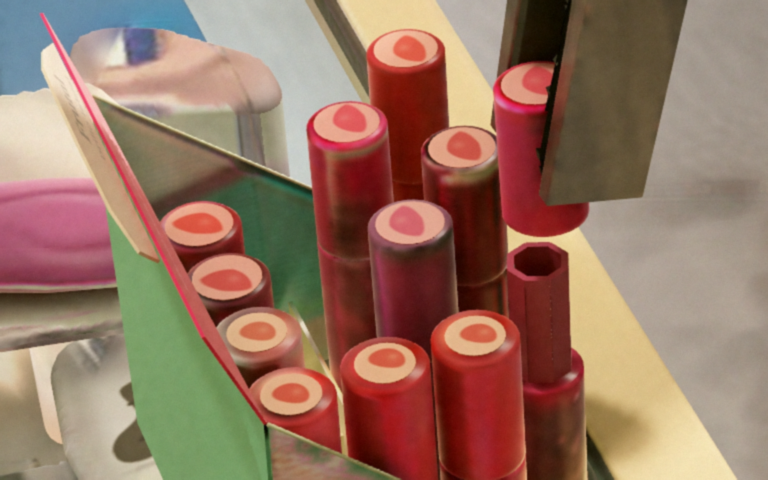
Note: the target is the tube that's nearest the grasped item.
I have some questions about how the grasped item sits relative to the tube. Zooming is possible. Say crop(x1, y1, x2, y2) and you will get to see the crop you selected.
crop(420, 30, 710, 320)
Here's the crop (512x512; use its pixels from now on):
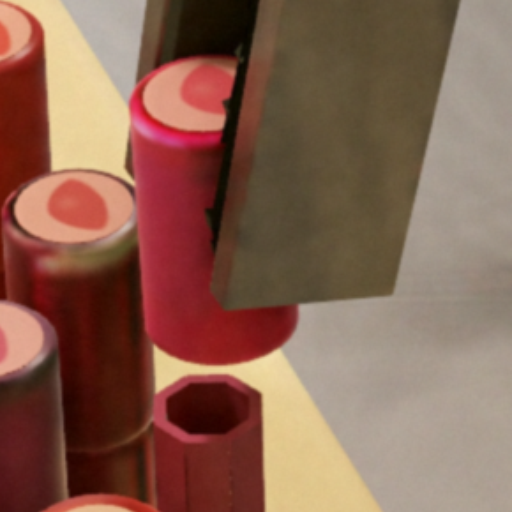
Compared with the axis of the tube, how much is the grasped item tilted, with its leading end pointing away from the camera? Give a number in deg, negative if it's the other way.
-1
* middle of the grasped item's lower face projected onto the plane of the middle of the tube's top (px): (225, 403)
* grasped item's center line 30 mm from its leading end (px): (207, 95)
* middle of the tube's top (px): (207, 407)
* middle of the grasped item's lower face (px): (222, 322)
